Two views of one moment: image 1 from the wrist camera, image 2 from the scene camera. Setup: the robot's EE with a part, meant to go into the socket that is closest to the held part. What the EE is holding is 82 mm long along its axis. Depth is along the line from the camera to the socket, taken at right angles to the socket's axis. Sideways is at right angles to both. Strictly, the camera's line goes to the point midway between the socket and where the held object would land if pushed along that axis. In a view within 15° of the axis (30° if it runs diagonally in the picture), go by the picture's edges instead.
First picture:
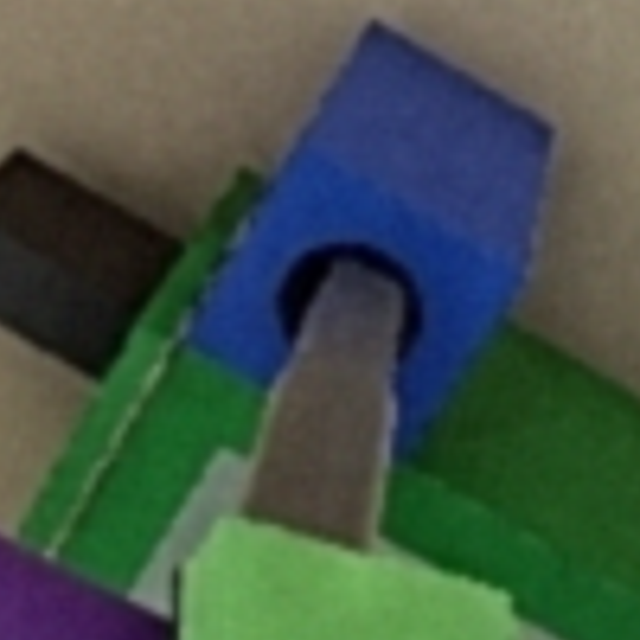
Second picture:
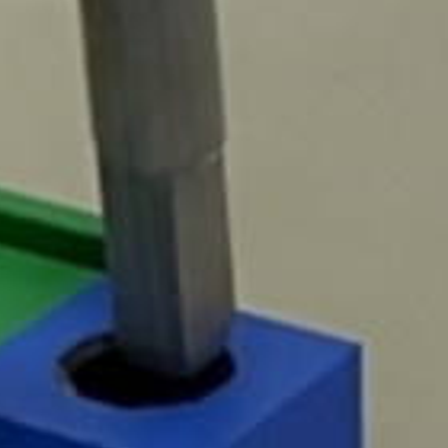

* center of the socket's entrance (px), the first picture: [349, 310]
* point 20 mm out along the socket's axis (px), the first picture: [314, 396]
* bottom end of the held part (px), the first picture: [357, 291]
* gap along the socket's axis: 2 mm
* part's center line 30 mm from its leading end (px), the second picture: [150, 52]
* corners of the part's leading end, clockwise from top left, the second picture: [123, 367], [167, 330], [233, 348], [189, 385]
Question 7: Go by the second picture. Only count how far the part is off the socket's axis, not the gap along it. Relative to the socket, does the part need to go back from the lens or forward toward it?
Back from the lens, 1 mm.
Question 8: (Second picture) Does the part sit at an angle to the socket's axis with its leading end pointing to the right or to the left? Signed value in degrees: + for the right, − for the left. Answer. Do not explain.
3
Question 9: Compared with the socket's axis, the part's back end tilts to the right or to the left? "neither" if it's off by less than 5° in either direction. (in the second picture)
neither
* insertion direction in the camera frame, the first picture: [0.15, -0.39, 0.91]
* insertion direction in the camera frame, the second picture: [0.00, 0.90, 0.44]
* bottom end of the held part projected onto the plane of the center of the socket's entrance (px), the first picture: [360, 286]
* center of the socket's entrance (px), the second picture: [145, 366]
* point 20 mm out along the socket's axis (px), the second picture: [139, 160]
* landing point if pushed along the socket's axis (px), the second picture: [178, 373]
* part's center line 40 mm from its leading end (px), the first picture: [310, 505]
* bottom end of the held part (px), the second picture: [178, 357]
